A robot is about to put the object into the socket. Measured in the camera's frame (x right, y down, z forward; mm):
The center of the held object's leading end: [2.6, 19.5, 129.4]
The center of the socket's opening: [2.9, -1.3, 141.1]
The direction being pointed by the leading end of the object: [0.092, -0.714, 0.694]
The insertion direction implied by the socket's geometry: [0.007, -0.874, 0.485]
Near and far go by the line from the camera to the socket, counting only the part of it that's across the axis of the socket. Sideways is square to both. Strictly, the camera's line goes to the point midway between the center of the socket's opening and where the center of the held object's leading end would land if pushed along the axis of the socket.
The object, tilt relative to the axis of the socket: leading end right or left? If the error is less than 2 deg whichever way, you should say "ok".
right

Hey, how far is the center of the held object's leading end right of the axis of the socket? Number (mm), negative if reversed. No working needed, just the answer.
-0.2

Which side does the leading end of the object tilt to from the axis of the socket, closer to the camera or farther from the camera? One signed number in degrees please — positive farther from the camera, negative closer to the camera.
+15

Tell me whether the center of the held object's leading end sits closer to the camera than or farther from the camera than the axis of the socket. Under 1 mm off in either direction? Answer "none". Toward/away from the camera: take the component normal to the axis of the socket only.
none
